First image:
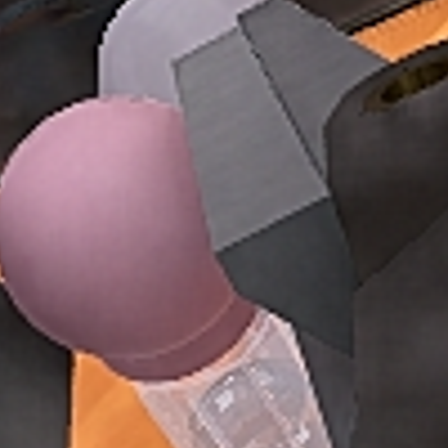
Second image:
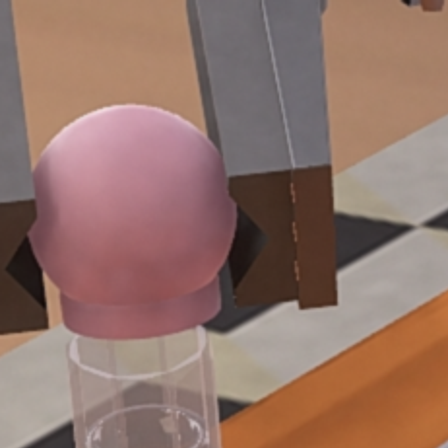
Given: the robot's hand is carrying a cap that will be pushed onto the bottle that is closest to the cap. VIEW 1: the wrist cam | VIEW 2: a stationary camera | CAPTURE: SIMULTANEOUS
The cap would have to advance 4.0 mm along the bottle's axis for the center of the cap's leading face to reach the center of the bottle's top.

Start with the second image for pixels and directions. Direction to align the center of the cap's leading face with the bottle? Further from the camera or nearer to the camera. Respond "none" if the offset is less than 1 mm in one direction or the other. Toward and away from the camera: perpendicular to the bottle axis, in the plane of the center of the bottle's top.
none

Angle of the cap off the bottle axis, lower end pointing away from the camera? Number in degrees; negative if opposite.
-10
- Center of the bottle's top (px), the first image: (200,328)
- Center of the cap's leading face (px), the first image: (176,306)
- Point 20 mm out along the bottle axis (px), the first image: (110,188)
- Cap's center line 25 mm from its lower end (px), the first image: (65,145)
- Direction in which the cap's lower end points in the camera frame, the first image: [0.43, 0.60, 0.68]
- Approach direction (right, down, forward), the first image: [0.46, 0.70, 0.54]
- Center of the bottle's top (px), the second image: (138,344)
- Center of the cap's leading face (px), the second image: (142,314)
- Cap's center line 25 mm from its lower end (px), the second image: (120,115)
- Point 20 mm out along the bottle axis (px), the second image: (124,197)
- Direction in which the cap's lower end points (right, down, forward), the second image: [0.10, 0.93, 0.36]
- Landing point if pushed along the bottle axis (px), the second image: (144,343)
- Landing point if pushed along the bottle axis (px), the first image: (193,332)
